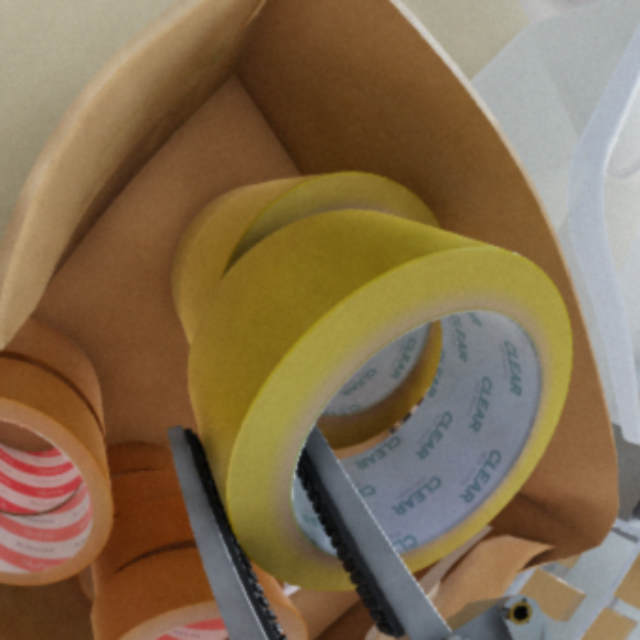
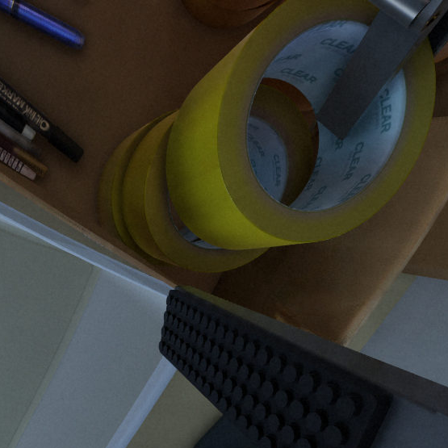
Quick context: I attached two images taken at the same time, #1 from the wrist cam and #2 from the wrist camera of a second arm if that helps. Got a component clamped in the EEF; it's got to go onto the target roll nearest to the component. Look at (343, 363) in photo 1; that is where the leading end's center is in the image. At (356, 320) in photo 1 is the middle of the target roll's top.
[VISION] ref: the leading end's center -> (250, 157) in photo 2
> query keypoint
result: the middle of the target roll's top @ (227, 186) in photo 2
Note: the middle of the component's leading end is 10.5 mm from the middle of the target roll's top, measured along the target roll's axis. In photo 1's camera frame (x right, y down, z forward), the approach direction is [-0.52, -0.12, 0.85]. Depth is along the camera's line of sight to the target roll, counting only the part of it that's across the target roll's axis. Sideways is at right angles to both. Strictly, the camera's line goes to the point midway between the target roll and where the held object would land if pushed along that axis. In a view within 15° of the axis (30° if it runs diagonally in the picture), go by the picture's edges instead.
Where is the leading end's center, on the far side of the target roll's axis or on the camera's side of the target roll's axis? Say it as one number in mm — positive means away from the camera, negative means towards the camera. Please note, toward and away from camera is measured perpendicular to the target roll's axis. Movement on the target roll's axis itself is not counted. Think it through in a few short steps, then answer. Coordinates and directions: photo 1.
Photo 1: leading end at (343, 363), target roll at (356, 320)
Photo 2: leading end at (250, 157), target roll at (227, 186)
Let g be the gap along the axis, d the offset away from photo 1's camera, and s the offset downward in photo 1
s ≈ 17.6 mm
In photo 1 it looks 1.7 mm out along the axis: 0.59 g + 0.8 d - 0.07 s = 1.7
In photo 2 it looks 11.9 mm out along the axis: 0.46 g - 0.87 d + 0.19 s = 11.9
Solving: g = 10.7 mm, d = -4.2 mm
So: -4.2
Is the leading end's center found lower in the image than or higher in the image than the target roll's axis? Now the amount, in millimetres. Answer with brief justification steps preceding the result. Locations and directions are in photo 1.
Leading end at (343, 363), target roll at (356, 320)
Gap along the axis ≈ 10.5 mm
Pushed straight on, it lands at (329, 355)
Its miss has a component of 43.4 px down in the image
Scale that way ≈ 2.47 px/mm
Offset = 43.4 / 2.47 = 17.6 mm
So: lower, 17.6 mm
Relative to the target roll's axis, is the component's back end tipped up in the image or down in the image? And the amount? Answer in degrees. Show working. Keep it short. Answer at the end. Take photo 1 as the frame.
Leading end at (343, 363)
50 mm back along its center line: (416, 434)
If it were straight, that would be at (432, 412)
The difference has a component of 26.4 px down in the image
At about 3.35 px/mm, that's 26.4 / 3.35 = 7.9 mm
Its back end leans asin(7.9 / 50) = 9° that way, so its leading end points up in the image
So: down, 9°
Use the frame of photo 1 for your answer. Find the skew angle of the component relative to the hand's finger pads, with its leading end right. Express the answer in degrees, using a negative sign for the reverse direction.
0
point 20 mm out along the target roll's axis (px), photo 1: (385, 332)
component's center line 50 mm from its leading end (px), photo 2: (310, 129)
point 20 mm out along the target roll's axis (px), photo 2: (243, 184)
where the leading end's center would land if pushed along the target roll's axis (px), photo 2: (241, 159)
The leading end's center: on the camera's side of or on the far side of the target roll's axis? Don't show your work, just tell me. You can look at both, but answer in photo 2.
far side
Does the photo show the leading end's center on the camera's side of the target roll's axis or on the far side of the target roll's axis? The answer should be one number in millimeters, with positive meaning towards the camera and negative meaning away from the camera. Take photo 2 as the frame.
-8.7
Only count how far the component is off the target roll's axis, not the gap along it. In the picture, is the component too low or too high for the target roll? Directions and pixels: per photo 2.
It's too high in the picture.
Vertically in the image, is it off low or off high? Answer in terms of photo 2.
High
